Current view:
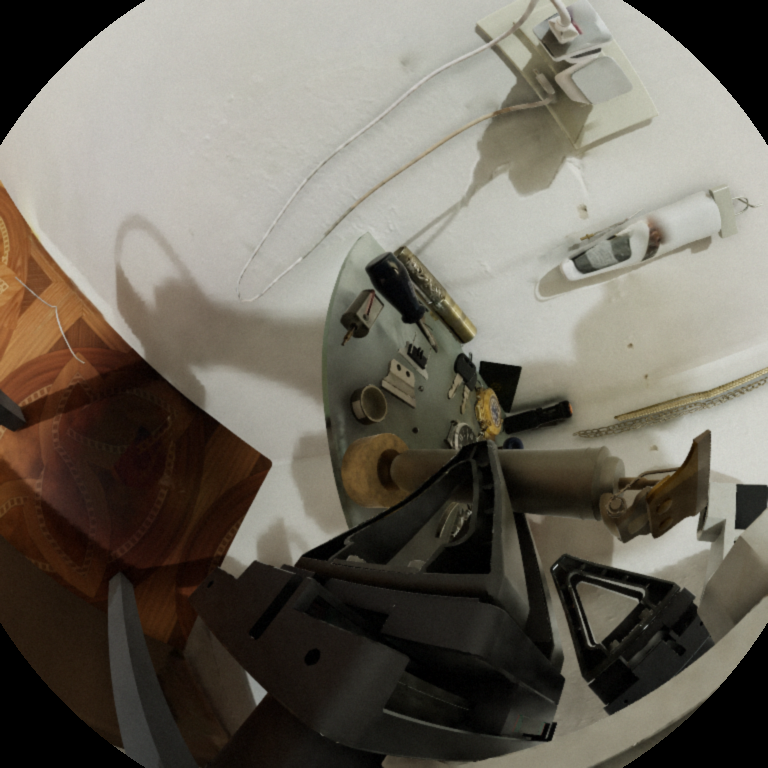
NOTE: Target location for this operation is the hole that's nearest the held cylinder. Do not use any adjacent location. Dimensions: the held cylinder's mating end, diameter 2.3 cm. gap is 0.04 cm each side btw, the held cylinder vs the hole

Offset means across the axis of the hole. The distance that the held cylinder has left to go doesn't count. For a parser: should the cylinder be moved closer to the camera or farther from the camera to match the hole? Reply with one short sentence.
It should be moved closer to the camera.

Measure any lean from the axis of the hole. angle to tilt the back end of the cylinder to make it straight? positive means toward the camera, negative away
-16°

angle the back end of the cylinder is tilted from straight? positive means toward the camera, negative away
+16°

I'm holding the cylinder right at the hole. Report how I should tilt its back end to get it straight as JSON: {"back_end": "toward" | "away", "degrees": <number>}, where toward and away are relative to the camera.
{"back_end": "away", "degrees": 16}

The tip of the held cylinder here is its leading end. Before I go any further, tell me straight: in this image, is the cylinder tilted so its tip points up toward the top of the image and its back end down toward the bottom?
Yes
